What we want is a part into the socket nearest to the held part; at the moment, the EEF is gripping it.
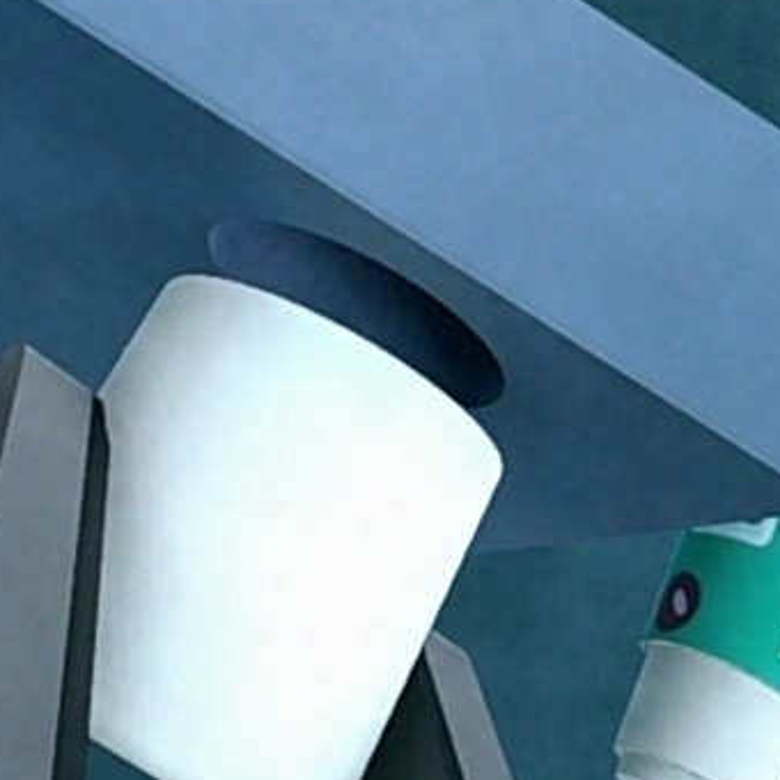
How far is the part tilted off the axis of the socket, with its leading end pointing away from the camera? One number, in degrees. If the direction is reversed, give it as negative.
-2
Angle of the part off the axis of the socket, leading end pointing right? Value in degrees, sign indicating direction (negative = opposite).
0
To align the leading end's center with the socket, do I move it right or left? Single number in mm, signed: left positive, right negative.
+0.7
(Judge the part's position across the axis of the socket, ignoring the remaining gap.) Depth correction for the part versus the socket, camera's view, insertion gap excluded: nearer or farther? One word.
farther
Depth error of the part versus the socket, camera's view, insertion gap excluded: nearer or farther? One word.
nearer
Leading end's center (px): [328, 381]
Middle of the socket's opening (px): [352, 317]
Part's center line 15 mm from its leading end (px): [214, 592]
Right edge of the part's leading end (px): [496, 477]
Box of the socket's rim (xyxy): [209, 218, 504, 408]
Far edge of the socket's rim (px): [329, 361]
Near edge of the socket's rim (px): [381, 263]
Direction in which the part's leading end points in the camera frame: [0.47, -0.78, 0.41]
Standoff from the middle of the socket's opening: 9.2 mm
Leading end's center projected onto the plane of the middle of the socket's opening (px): [389, 268]
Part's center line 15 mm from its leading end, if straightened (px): [215, 592]
